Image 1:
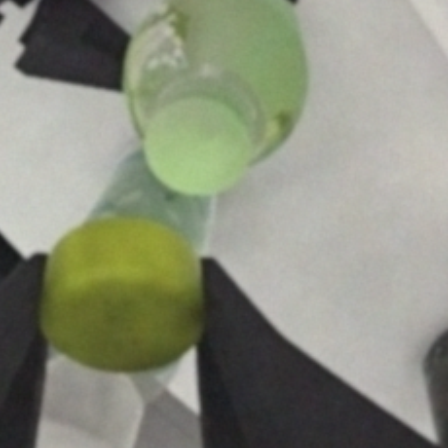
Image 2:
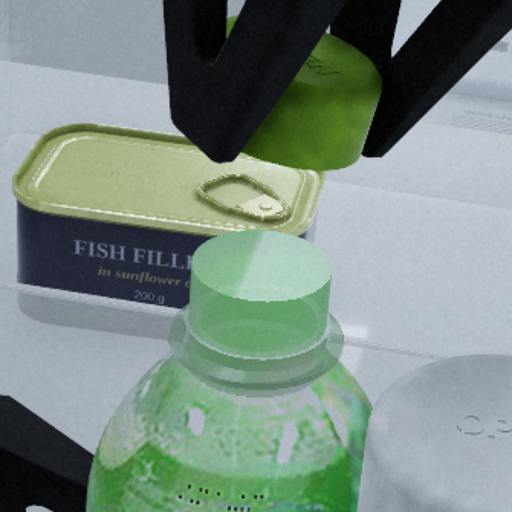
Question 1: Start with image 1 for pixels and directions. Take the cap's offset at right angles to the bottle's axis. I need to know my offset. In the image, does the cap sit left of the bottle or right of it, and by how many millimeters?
Left of it, 6.2 mm
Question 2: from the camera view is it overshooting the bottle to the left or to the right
to the left
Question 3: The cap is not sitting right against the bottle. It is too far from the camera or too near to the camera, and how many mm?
Too far from the camera, by 14.3 mm.
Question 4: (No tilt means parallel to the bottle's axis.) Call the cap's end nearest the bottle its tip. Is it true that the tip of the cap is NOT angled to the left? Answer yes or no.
no
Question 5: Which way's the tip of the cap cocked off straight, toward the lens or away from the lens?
Toward
